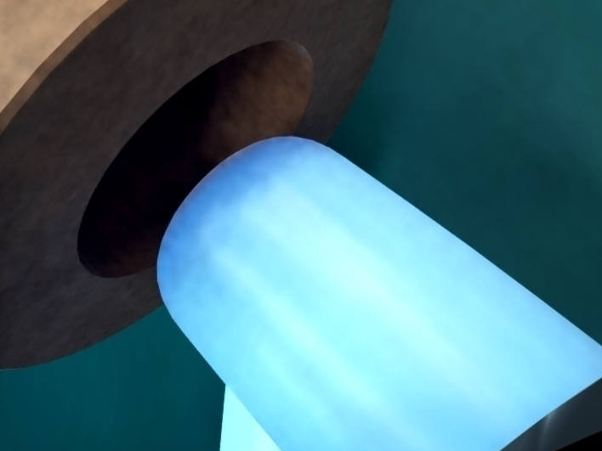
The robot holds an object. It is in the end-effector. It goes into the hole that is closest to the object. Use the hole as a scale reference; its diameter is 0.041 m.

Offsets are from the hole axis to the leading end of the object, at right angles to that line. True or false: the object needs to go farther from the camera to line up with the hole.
False

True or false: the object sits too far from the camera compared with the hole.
True

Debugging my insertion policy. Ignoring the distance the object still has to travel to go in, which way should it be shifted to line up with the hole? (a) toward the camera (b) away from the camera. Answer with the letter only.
a

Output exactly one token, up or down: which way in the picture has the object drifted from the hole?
down

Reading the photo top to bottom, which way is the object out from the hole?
Toward the bottom
